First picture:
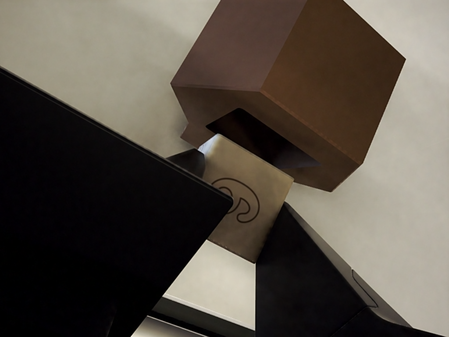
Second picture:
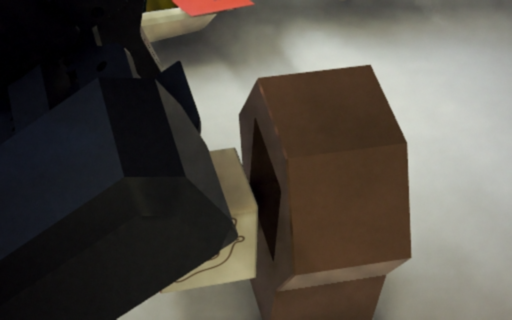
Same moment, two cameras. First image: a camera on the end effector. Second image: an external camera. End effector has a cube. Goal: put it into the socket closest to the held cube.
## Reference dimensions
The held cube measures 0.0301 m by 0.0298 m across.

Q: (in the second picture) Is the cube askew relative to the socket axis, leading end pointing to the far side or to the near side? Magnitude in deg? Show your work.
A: Leading end at (245, 212)
10 mm back along its center line: (214, 217)
If it were straight, that would be at (214, 216)
The difference has a component of 0.0 px to the far side
At about 0.55 px/mm, that's 0.0 / 0.55 = 0.0 mm
Its rear end leans asin(0.0 / 10) = 0° that way
So: 0°
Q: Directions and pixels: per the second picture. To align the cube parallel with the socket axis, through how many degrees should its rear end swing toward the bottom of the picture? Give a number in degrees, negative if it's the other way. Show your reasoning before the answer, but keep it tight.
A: Leading end at (245, 212)
10 mm back along its center line: (214, 217)
If it were straight, that would be at (214, 216)
The difference has a component of 0.4 px toward the bottom of the picture
At about 3.24 px/mm, that's 0.4 / 3.24 = 0.1 mm
Its rear end leans asin(0.1 / 10) = 1° that way, so its leading end points toward the top of the picture
So: -1
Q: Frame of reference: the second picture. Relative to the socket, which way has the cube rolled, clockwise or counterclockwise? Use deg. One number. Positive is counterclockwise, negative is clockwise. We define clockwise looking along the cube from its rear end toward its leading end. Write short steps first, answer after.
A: Across its leading end, its midline runs from (244, 247) to (246, 175)
Matched to the socket, that would run from (243, 244) to (247, 178)
So it's rolled about 6° counterclockwise
So: +6
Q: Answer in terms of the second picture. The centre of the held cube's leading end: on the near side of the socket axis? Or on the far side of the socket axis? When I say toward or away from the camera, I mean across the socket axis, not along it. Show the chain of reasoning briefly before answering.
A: The second picture: leading end at (245, 212), socket at (264, 189)
The first picture: leading end at (242, 161), socket at (258, 144)
Let g be the gap along the axis, d the offset away from the second picture's camera, and s the offset downward in the second picture
s ≈ 6.1 mm
In the second picture it looks 6.7 mm out along the axis: 0.98 g + 0.21 d = 6.7
In the first picture it looks -2.2 mm across the axis (right is positive): -0.89 d + 0.45 s = -2.2
Solving: g = 5.6 mm, d = 5.6 mm
So: Far side
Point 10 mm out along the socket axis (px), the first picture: (245, 169)
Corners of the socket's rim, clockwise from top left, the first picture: (204, 126), (239, 106), (324, 165), (270, 169)
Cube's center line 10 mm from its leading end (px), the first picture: (230, 185)
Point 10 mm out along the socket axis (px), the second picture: (232, 193)
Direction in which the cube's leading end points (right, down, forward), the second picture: [0.97, -0.14, 0.21]
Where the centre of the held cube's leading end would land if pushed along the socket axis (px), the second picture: (263, 209)
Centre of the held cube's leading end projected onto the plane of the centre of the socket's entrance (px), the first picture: (249, 147)
